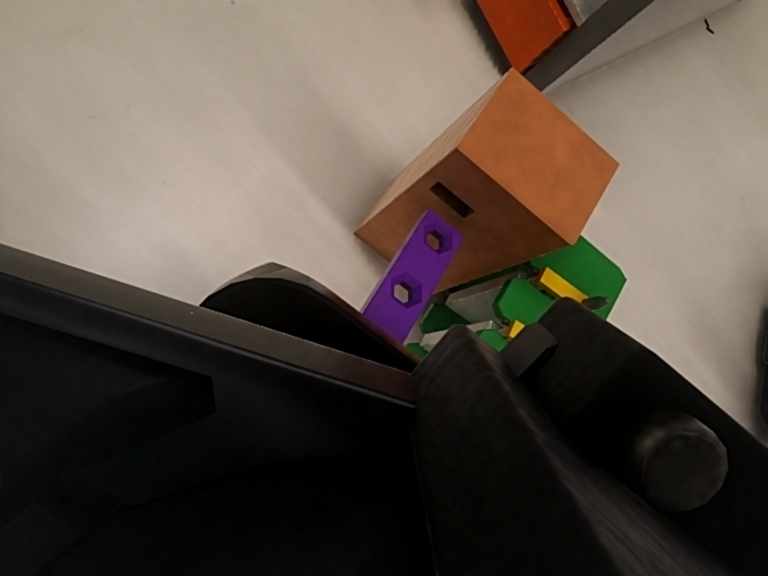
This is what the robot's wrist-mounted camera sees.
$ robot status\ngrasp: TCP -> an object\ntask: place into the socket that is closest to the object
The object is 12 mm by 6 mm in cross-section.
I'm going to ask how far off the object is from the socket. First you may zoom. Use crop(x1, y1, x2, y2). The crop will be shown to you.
crop(300, 140, 500, 340)
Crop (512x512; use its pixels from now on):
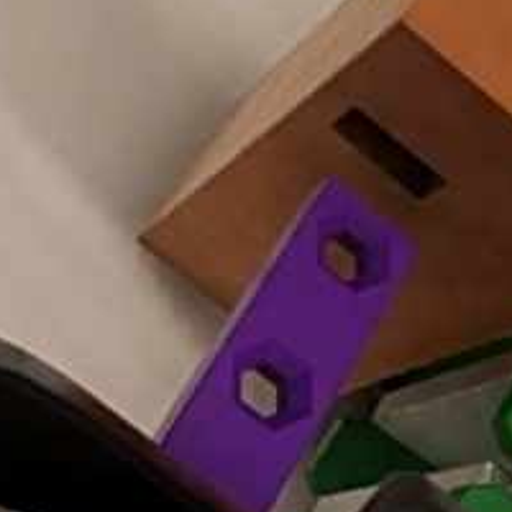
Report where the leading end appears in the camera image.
(362, 222)
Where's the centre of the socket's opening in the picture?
(388, 154)
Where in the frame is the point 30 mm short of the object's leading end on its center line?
(227, 445)
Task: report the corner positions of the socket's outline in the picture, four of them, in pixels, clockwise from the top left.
(328, 125), (355, 105), (449, 183), (419, 200)
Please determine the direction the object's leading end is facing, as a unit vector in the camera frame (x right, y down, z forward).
[0.47, -0.75, 0.47]
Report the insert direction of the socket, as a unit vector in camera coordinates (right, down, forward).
[0.53, -0.78, 0.32]
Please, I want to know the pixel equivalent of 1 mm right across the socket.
9.7
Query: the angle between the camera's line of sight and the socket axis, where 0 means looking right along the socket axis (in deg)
61 deg
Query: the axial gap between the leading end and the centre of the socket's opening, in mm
7.2 mm
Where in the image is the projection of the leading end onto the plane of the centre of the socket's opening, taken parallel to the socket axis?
(397, 170)
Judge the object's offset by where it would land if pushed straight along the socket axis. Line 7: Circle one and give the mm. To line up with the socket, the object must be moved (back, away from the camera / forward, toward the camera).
Forward, toward the camera, 1.9 mm
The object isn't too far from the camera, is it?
Yes, it is.
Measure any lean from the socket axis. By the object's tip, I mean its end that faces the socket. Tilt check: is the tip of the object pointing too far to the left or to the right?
left
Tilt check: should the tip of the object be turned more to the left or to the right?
right
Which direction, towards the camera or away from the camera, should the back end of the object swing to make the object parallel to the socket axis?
away
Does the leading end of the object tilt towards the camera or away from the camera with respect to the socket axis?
away
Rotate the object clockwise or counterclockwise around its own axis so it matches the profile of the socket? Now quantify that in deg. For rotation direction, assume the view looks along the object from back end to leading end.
clockwise, 1 deg
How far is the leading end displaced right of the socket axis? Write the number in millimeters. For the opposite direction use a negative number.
1.7
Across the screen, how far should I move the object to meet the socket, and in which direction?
1.7 mm to the left
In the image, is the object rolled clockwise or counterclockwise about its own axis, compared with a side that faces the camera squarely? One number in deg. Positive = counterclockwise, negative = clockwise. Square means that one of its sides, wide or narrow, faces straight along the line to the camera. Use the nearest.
-12
